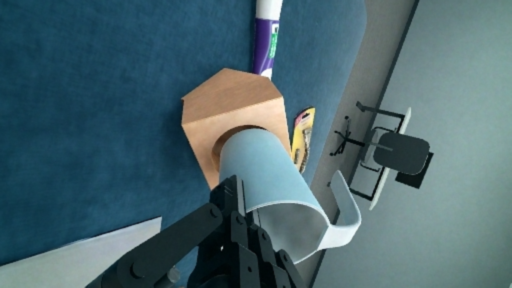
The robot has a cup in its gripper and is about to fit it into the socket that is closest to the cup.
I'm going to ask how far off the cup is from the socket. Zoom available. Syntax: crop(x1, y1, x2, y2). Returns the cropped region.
crop(170, 90, 360, 280)
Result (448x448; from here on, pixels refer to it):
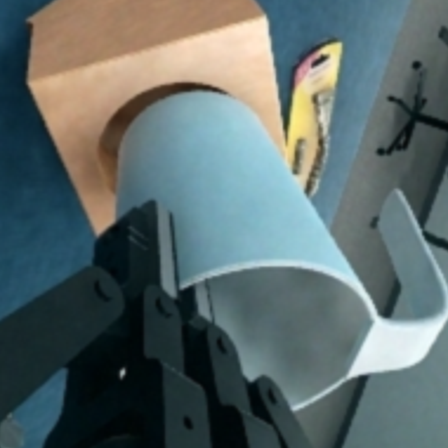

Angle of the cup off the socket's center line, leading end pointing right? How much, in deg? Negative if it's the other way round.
2.1

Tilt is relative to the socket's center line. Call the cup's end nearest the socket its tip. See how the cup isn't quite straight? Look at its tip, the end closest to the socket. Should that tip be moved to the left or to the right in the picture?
Left

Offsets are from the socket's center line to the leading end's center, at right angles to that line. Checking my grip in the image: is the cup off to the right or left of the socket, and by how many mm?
Right, 6.1 mm

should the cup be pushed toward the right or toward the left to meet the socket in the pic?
toward the left

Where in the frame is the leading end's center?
[192, 152]

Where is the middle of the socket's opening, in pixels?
[178, 152]

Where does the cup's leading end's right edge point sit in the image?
[263, 132]

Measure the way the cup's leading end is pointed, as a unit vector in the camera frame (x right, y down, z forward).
[-0.17, -0.56, 0.81]
